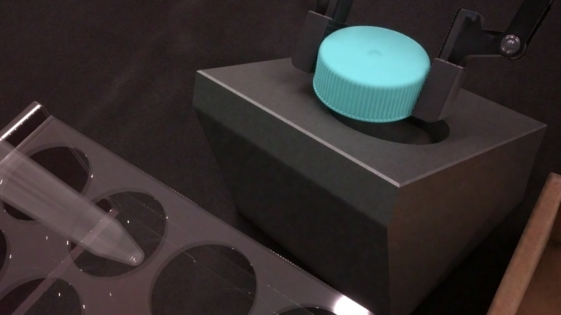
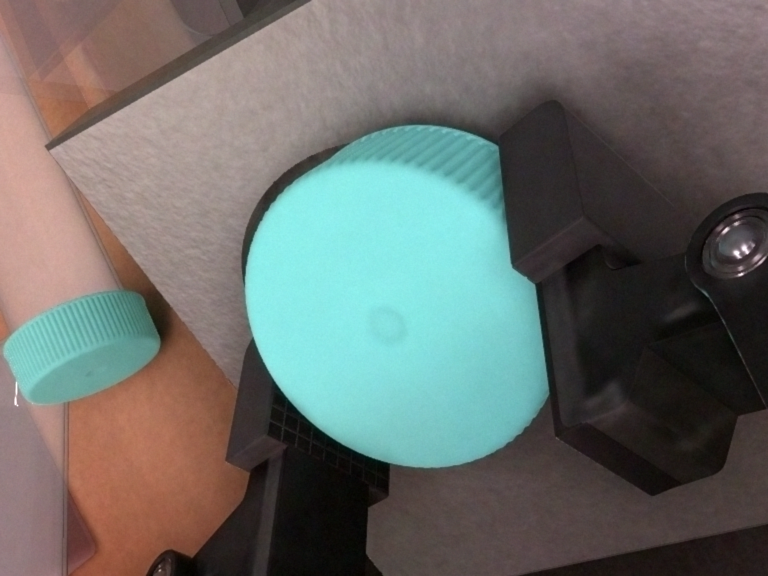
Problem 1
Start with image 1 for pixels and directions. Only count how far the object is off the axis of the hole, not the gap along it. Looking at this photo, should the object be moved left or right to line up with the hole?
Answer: It should be moved right.
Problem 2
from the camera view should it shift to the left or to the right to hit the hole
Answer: to the right
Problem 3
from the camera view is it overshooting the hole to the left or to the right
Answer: to the left
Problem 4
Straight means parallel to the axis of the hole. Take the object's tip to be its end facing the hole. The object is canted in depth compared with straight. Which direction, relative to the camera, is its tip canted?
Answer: Away from the camera
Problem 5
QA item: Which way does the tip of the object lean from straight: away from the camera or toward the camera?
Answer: The tip leans 16° away from the camera.
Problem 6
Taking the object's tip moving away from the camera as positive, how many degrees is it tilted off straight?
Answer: 16°
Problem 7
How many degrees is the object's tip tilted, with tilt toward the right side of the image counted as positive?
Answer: 2°
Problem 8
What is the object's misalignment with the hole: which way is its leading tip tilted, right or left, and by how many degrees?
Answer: Right, 2 degrees
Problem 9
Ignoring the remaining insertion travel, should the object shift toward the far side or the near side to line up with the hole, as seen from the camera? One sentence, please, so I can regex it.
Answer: It should shift toward the near side.
